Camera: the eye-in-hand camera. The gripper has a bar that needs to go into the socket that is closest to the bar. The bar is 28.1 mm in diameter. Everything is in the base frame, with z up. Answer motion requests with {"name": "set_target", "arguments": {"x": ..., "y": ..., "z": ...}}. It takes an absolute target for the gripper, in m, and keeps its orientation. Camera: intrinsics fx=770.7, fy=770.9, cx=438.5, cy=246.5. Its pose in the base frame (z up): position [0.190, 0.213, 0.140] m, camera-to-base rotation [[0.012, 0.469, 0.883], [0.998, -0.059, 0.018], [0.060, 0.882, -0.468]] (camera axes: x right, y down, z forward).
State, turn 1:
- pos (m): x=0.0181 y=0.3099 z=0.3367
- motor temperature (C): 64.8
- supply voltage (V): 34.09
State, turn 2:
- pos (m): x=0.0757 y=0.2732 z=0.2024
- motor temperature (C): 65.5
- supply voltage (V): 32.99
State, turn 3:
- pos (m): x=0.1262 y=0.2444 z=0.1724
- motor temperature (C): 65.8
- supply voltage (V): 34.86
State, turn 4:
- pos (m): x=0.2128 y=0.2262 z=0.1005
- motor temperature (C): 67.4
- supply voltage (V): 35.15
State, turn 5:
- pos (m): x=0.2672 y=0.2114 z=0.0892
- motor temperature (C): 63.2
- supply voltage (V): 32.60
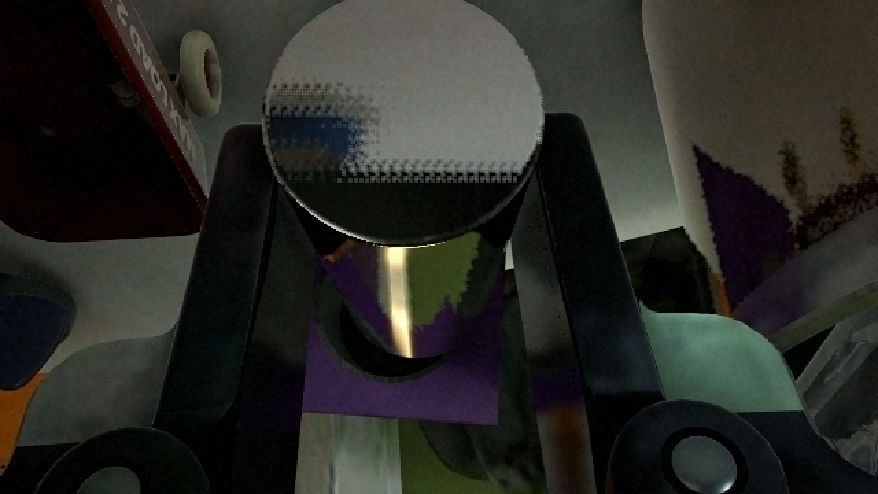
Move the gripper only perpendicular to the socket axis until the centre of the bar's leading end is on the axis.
{"name": "set_target", "arguments": {"x": 0.2673, "y": 0.2053, "z": 0.0896}}

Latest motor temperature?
63.2 C

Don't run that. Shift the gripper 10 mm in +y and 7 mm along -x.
{"name": "set_target", "arguments": {"x": 0.2602, "y": 0.2214, "z": 0.0892}}
